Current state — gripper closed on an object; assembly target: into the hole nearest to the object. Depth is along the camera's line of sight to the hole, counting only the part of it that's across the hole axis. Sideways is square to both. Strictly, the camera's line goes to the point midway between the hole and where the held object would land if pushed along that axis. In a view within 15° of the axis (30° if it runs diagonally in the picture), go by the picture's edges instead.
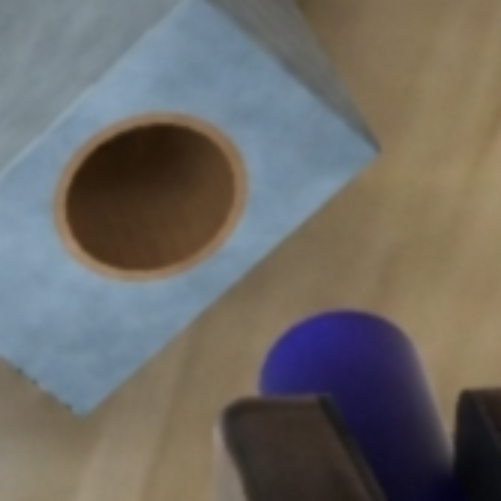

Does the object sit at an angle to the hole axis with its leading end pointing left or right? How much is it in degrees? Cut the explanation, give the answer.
Right, 5.2°
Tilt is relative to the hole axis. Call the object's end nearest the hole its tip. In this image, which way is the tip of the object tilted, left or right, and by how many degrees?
Right, 5.2 degrees
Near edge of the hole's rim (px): [119, 132]
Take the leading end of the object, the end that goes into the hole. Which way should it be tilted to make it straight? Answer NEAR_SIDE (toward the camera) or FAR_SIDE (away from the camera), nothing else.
NEAR_SIDE
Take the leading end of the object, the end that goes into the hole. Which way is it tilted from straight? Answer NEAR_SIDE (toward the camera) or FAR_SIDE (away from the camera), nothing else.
FAR_SIDE
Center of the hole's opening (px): [150, 198]
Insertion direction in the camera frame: [-0.13, -0.53, 0.84]
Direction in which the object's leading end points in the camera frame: [0.02, -0.44, 0.90]
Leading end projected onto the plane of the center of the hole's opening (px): [236, 165]
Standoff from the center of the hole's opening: 31.2 mm
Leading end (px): [339, 378]
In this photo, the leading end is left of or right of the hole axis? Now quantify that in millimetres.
Right, 7.8 mm
